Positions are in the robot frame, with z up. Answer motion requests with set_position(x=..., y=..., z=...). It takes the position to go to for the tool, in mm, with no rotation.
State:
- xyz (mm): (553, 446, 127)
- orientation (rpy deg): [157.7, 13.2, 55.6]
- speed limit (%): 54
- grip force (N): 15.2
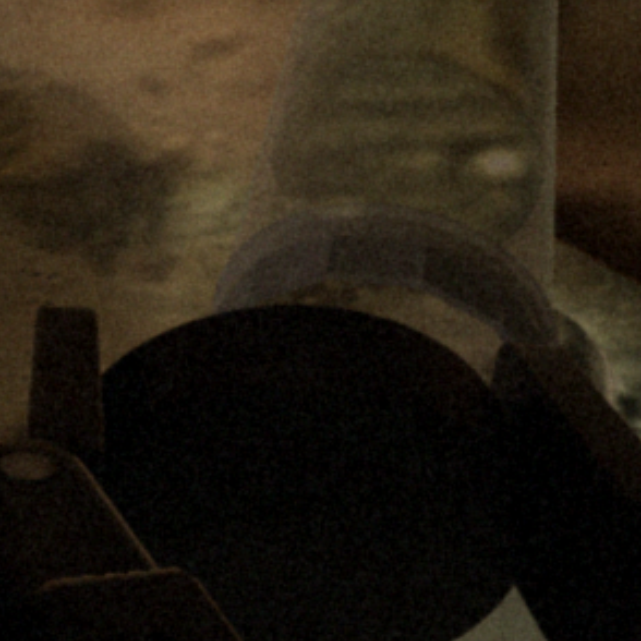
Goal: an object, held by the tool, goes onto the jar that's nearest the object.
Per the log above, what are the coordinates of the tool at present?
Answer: (553, 446, 127)

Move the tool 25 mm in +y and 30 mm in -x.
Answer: set_position(x=523, y=471, z=127)
